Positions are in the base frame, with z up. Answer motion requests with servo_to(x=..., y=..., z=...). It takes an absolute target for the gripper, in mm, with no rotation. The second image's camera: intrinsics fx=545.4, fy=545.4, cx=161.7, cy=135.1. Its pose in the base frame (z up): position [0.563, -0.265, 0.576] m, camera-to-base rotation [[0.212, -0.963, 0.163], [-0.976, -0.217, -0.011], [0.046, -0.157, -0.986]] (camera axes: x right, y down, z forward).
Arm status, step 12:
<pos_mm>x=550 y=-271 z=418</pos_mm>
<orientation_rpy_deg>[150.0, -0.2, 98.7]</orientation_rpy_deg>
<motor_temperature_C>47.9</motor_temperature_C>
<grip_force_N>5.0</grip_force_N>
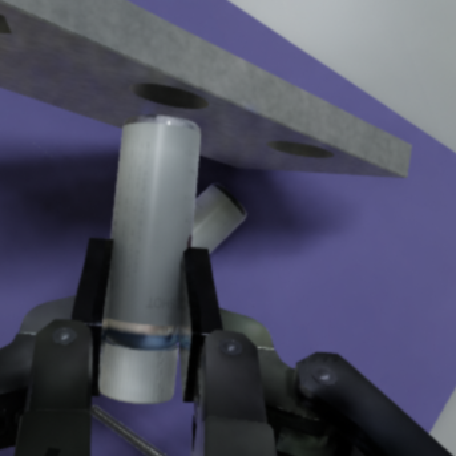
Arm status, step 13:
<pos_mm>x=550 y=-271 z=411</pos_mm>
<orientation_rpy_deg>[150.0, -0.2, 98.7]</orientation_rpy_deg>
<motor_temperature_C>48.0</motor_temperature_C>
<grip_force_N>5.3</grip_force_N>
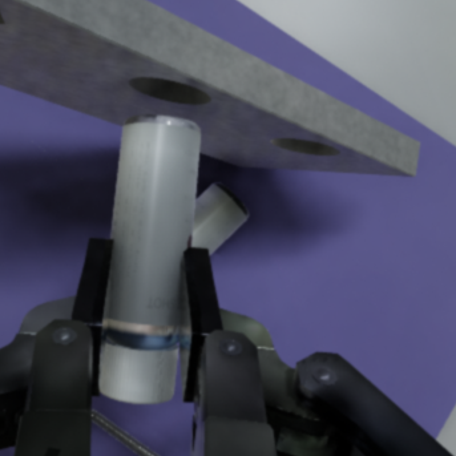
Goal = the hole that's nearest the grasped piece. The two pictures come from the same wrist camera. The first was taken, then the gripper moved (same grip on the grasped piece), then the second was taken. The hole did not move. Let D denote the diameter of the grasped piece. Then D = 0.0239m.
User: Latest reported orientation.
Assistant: [150.0, -0.2, 98.7]
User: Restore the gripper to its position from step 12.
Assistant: servo_to(x=550, y=-271, z=418)
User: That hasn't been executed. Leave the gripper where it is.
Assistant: servo_to(x=550, y=-271, z=411)
